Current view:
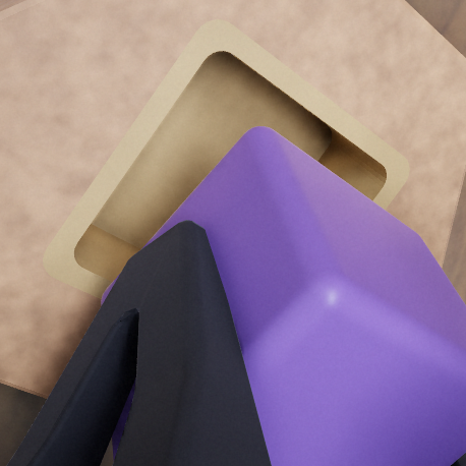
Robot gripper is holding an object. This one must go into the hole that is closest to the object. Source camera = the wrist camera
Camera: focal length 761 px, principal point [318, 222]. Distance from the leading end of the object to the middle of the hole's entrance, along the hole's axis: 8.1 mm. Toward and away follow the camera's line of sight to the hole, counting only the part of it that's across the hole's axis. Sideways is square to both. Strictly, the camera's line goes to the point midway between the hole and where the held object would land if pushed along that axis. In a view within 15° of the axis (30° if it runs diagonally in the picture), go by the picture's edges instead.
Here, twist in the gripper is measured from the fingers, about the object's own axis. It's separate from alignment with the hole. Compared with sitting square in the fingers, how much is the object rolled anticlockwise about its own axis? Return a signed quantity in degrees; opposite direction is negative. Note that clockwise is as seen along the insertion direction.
1
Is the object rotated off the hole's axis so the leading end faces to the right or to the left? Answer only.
right
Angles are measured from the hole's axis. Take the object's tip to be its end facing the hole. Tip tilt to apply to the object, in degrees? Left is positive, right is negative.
+11°
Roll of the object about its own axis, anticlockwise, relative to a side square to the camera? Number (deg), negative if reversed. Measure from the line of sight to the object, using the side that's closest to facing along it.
33
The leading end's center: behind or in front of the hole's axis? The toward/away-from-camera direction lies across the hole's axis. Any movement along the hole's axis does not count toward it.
behind
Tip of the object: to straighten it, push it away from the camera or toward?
Away
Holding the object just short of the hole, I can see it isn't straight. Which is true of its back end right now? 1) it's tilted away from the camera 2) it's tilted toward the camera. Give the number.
1
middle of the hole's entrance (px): [241, 213]
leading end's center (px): [265, 262]
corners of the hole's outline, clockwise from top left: [216, 42], [393, 173], [261, 351], [65, 259]
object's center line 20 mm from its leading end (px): [294, 340]
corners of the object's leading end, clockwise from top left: [254, 114], [419, 233], [273, 376], [96, 294]
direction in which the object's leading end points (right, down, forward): [-0.27, -0.56, 0.78]
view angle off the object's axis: 40°
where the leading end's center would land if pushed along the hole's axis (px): [250, 242]
